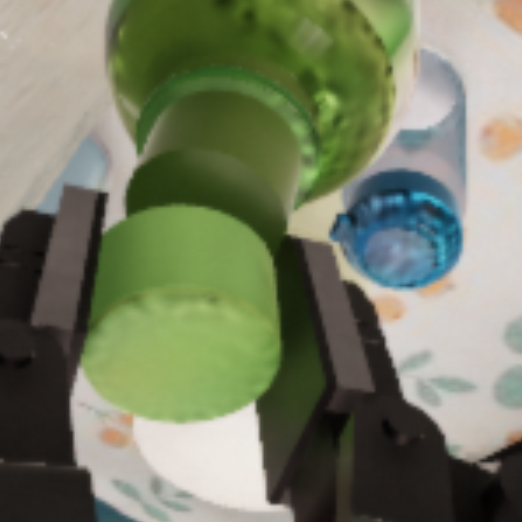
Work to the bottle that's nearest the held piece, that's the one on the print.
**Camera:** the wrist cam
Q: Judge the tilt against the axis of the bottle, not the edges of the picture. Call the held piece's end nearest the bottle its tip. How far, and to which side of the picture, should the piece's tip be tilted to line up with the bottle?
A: 13° to the right
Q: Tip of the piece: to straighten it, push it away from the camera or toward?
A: Toward
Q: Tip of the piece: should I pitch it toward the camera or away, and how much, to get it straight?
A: Toward, 4°
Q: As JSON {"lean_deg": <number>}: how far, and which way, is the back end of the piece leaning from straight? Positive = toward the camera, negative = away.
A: {"lean_deg": 4}
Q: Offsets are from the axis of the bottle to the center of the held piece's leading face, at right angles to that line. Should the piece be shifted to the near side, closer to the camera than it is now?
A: Yes
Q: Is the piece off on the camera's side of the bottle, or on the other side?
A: the other side
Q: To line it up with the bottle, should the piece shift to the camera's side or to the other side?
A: the camera's side
